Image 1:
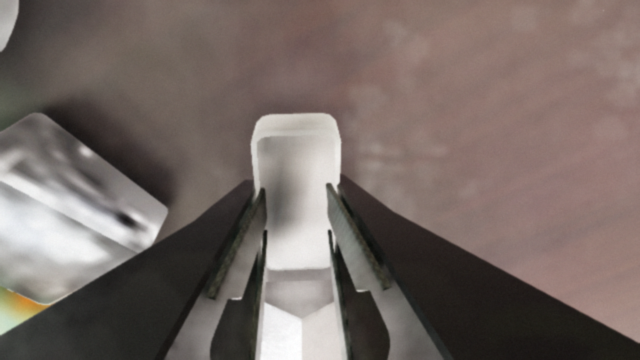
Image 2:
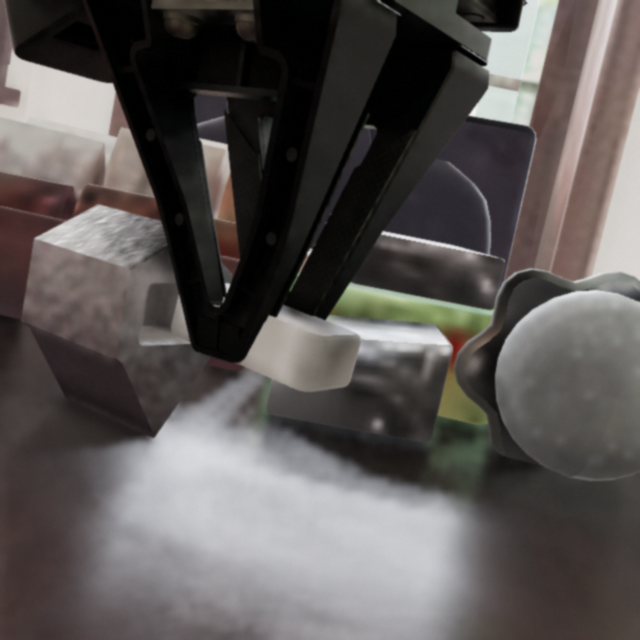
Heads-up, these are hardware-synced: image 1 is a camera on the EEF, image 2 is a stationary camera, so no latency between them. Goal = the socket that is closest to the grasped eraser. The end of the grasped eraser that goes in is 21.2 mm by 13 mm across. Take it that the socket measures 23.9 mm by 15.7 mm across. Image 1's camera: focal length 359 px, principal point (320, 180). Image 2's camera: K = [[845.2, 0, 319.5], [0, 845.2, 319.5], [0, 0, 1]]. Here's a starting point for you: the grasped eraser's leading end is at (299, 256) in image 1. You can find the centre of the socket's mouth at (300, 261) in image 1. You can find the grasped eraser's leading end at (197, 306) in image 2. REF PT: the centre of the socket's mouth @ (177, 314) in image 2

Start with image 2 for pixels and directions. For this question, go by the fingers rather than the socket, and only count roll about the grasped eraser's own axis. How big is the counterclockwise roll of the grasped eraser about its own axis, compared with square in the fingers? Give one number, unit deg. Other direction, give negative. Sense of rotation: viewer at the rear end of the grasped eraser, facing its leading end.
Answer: -1

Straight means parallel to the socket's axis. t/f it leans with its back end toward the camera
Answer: false

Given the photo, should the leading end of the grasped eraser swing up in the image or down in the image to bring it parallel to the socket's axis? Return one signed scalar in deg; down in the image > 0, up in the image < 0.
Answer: 3

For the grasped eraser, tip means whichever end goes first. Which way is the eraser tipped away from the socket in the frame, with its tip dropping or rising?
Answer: rising

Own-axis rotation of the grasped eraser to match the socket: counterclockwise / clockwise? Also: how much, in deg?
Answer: Counterclockwise, 1°
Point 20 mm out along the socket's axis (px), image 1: (300, 211)
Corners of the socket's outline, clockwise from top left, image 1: (263, 245), (335, 244), (340, 279), (260, 282)
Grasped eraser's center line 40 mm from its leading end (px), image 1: (295, 129)
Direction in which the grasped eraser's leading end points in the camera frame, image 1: [0.00, 0.88, 0.48]
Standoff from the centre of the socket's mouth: 5.8 mm
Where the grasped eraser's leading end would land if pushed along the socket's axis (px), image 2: (180, 300)
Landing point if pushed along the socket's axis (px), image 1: (299, 270)

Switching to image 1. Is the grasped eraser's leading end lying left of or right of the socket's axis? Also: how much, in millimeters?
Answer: Left, 0.1 mm

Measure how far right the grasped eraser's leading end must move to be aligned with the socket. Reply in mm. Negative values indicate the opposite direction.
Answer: 0.1
